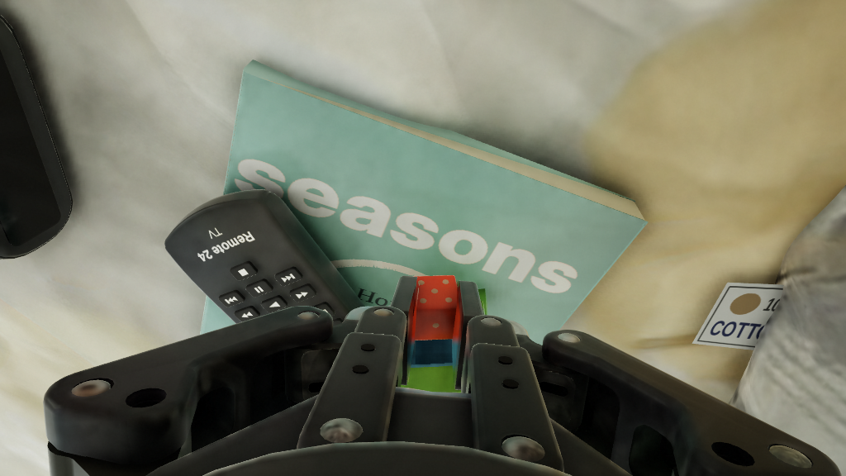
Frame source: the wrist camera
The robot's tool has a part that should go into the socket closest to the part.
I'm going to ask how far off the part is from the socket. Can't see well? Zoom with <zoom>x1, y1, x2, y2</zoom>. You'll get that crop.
<zoom>380, 260, 520, 400</zoom>
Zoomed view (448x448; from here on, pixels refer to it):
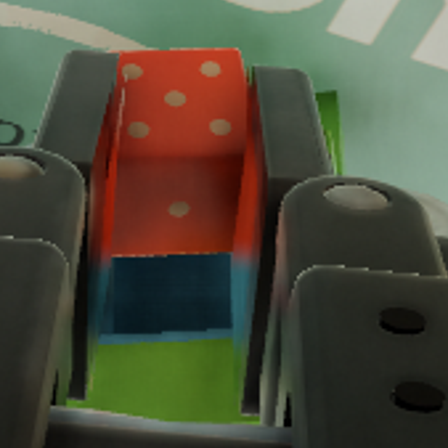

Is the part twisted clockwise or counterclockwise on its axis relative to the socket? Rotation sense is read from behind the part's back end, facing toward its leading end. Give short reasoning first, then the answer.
Across its leading end, its midline runs from (95, 204) to (239, 198)
Matched to the socket, that would run from (95, 197) to (239, 204)
So it's rolled about 7° counterclockwise
Answer: counterclockwise

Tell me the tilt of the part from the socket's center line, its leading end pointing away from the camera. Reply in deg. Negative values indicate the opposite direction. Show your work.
Leading end at (167, 201)
10 mm back along its center line: (172, 139)
If it were straight, that would be at (152, 157)
The difference has a component of 13.0 px farther from the camera
At about 8.2 px/mm, that's 13.0 / 8.2 = 1.6 mm
Its back end leans asin(1.6 / 10) = 9° that way, so its leading end points closer to the camera
Answer: -9

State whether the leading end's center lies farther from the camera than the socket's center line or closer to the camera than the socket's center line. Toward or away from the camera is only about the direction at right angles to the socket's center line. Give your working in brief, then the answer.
Leading end at (167, 201), socket at (177, 254)
Gap along the axis ≈ 7.5 mm
Pushed straight in, it lands at (177, 231)
Its miss has a component of 21.4 px farther from the camera
Scale that way ≈ 7.97 px/mm
Offset = 21.4 / 7.97 = 2.7 mm
Answer: farther

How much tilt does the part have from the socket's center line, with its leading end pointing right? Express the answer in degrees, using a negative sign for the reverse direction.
-16

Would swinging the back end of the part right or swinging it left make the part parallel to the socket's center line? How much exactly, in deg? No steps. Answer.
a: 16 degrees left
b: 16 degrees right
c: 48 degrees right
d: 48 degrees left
a

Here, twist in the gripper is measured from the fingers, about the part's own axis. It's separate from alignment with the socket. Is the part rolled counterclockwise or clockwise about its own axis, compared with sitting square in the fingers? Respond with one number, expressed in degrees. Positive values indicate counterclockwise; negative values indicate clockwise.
9

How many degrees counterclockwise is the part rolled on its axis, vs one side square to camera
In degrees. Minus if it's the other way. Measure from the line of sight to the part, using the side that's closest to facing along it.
9
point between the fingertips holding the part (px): (180, 149)
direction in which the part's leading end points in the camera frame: [-0.04, 0.77, 0.63]
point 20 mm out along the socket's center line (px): (147, 170)
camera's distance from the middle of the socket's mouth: 18.0 cm
